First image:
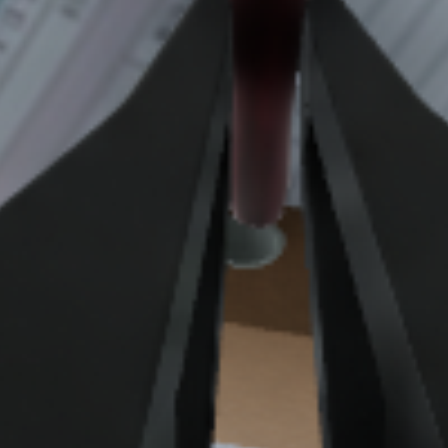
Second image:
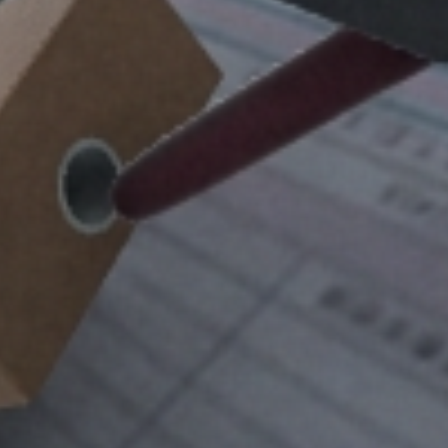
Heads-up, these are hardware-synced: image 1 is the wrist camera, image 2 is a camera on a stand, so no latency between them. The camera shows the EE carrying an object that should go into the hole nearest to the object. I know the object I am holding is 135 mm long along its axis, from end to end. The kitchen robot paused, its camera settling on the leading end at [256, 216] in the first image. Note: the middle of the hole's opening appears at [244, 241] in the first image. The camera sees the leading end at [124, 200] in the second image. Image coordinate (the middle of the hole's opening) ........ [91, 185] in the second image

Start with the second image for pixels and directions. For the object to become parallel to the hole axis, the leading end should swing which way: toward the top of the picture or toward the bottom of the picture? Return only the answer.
Up
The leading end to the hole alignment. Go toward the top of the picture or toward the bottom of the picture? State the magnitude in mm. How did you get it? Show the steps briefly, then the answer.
Leading end at [124, 200], hole at [91, 185]
Gap along the axis ≈ 4.3 mm
Pushed straight in, it lands at [98, 208]
Its miss has a component of 23.8 px toward the bottom of the picture
Scale that way ≈ 8.24 px/mm
Offset = 23.8 / 8.24 = 2.9 mm
So: 2.9 mm up
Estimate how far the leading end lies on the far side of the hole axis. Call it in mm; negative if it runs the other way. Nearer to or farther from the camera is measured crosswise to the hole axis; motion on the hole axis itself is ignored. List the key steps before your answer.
The second image: leading end at [124, 200], hole at [91, 185]
The first image: leading end at [256, 216], hole at [244, 241]
Let g be the gap along the axis, d the offset away from the second image's camera, and s the offset downward in the second image
s ≈ 2.9 mm
In the second image it looks 3.1 mm out along the axis: 0.73 g + 0.68 d - 0.01 s = 3.1
In the first image it looks 1.9 mm across the axis (right is positive): -0.74 d + 0.67 s = 1.9
Solving: g = 4.2 mm, d = 0.1 mm
So: 0.1
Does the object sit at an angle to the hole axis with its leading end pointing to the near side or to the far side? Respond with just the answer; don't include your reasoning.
Far side
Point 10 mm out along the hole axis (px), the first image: [244, 206]
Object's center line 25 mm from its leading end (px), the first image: [260, 149]
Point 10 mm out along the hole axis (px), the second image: [154, 164]
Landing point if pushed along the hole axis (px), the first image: [256, 230]
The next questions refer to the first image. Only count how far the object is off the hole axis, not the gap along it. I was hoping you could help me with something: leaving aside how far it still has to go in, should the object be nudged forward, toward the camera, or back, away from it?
forward
